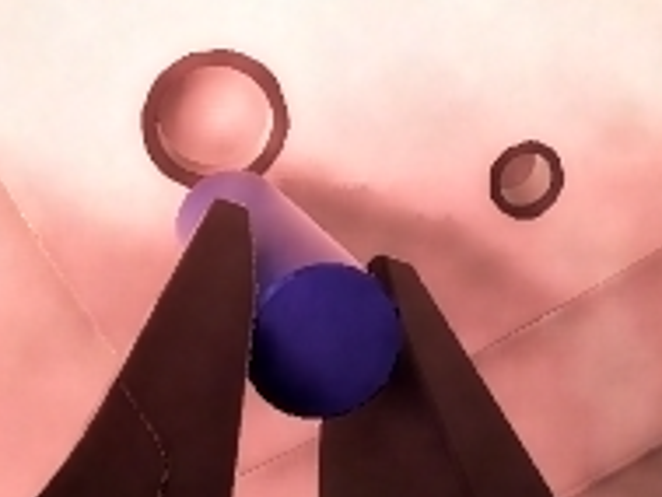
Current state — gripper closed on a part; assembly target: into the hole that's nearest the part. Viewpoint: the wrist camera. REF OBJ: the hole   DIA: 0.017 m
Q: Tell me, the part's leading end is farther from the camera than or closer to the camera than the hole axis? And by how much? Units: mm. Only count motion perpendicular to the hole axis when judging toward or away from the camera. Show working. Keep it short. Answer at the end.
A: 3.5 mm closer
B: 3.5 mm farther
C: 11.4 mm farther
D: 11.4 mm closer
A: Leading end at (232, 225), hole at (214, 123)
Gap along the axis ≈ 13.1 mm
Pushed straight in, it lands at (227, 195)
Its miss has a component of 73.5 px farther from the camera
Scale that way ≈ 6.42 px/mm
Offset = 73.5 / 6.42 = 11.4 mm
Final answer: C
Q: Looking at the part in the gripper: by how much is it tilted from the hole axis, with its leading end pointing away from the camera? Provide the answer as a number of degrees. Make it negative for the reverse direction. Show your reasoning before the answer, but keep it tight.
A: Leading end at (232, 225)
30 mm back along its center line: (279, 285)
If it were straight, that would be at (246, 317)
The difference has a component of 25.1 px closer to the camera
At about 8.03 px/mm, that's 25.1 / 8.03 = 3.1 mm
Its tail end leans asin(3.1 / 30) = 6° that way, so its leading end points farther from the camera
Final answer: 6
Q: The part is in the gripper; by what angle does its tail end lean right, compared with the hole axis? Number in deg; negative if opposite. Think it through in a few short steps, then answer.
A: Leading end at (232, 225)
30 mm back along its center line: (279, 285)
If it were straight, that would be at (246, 317)
The difference has a component of 37.9 px right
At about 8.88 px/mm, that's 37.9 / 8.88 = 4.3 mm
Its tail end leans asin(4.3 / 30) = 8° that way, so its leading end points left
Final answer: 8
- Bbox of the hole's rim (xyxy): [157, 66, 272, 177]
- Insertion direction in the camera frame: [-0.13, -0.28, 0.95]
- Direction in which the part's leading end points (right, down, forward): [-0.25, -0.15, 0.96]
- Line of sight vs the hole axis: 15°
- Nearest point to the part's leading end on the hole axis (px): (218, 147)
